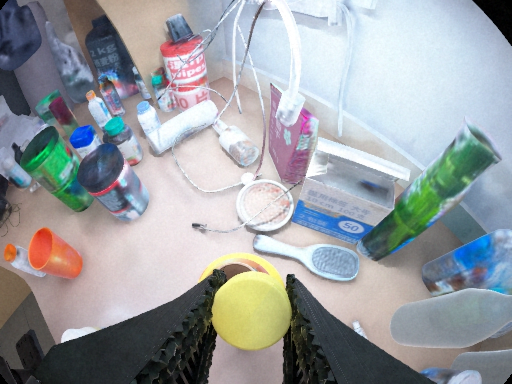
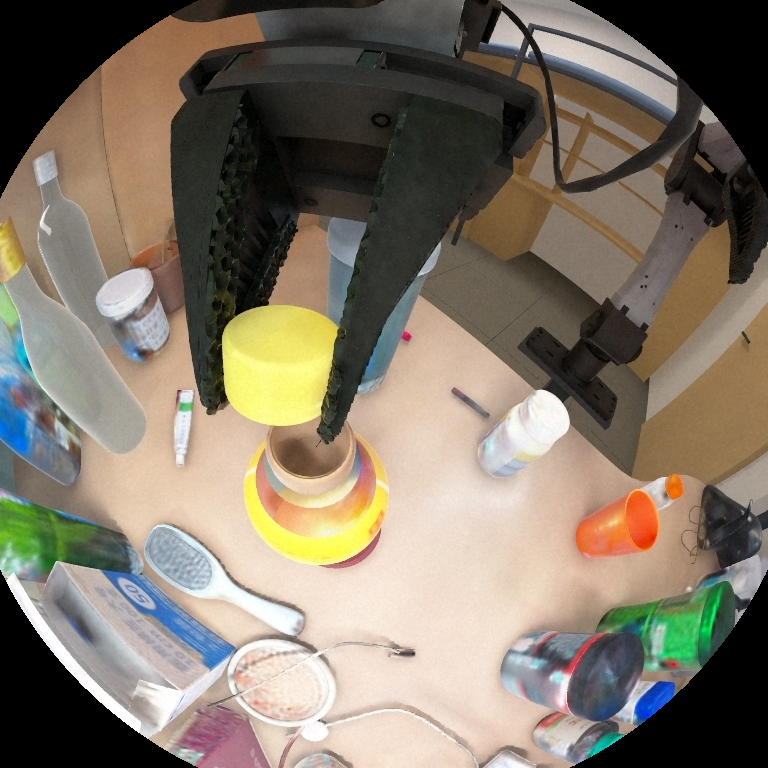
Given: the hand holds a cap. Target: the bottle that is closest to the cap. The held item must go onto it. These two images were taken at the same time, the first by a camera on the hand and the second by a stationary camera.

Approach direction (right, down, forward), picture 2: [-0.18, 0.58, 0.80]
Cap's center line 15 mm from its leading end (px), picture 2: (283, 336)
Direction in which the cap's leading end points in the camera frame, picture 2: [-0.24, 0.76, 0.60]
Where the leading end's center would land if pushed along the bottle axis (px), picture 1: (253, 306)

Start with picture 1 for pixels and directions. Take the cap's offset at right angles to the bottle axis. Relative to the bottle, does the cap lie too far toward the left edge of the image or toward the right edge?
It lies too far toward the right edge.

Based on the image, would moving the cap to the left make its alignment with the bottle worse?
No
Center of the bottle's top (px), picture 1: (234, 286)
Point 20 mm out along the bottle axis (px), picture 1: (230, 280)
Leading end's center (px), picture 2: (280, 384)

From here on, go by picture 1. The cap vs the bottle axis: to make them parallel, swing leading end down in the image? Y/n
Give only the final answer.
Yes

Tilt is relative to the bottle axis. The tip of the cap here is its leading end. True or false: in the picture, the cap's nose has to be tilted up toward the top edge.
False
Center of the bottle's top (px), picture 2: (309, 439)

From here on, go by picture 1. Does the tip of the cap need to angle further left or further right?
Further left

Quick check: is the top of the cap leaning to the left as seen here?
Yes.
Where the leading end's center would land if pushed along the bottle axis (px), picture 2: (285, 406)
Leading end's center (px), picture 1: (253, 305)
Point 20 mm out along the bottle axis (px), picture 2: (306, 402)

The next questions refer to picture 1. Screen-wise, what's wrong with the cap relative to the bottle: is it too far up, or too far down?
It's too far down on the screen.

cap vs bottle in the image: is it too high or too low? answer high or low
low
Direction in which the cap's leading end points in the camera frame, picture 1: [0.06, 0.29, 0.96]

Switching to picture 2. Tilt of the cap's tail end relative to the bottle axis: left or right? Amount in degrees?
Right, 9°

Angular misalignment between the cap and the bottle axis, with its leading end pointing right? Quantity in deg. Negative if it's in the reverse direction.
-9
